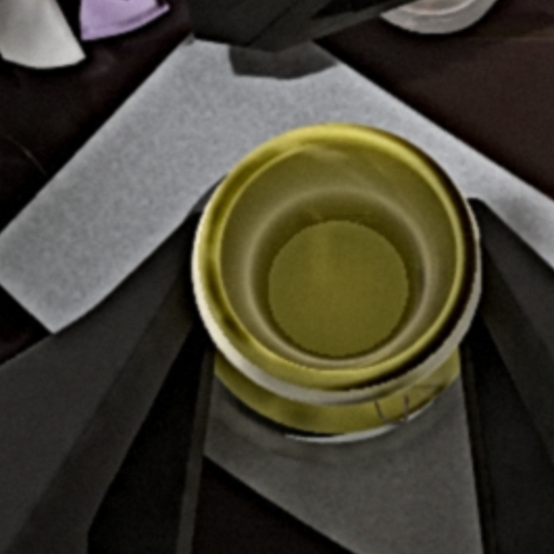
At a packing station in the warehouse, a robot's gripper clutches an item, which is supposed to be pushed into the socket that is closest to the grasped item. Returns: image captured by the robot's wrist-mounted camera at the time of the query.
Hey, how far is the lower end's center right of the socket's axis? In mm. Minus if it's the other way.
0
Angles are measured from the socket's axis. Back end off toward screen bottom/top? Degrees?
Toward screen bottom, 6°
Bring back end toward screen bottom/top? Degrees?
Toward screen top, 6°
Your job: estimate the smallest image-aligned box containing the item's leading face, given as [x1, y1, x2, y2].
[191, 149, 485, 432]
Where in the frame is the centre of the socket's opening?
(331, 298)
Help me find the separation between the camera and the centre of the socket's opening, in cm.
15.8 cm
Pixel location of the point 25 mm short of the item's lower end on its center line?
(336, 280)
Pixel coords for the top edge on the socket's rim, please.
(330, 162)
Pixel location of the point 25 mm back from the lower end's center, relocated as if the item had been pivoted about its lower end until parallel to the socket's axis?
(359, 265)
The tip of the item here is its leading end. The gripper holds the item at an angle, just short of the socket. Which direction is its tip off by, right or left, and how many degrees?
Right, 9 degrees
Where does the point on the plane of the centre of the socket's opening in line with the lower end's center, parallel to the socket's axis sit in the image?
(334, 294)
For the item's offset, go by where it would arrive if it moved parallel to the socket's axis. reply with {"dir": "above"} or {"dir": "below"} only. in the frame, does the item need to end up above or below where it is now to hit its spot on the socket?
{"dir": "below"}
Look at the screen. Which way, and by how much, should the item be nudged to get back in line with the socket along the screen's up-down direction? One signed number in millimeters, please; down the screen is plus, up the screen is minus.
+1 mm
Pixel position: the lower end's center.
(337, 289)
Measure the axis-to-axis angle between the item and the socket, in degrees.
10
